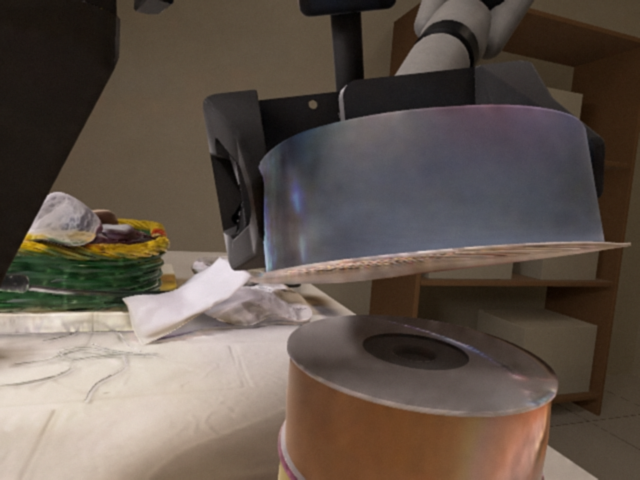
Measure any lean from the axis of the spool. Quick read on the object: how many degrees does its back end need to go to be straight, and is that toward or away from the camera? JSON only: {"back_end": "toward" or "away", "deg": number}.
{"back_end": "toward", "deg": 10}
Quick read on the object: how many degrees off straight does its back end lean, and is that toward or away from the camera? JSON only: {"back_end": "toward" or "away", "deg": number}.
{"back_end": "away", "deg": 10}
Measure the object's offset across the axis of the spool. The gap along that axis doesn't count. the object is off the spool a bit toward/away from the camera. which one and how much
toward, 3.8 mm
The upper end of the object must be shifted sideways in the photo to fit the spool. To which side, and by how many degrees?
Right, 12°
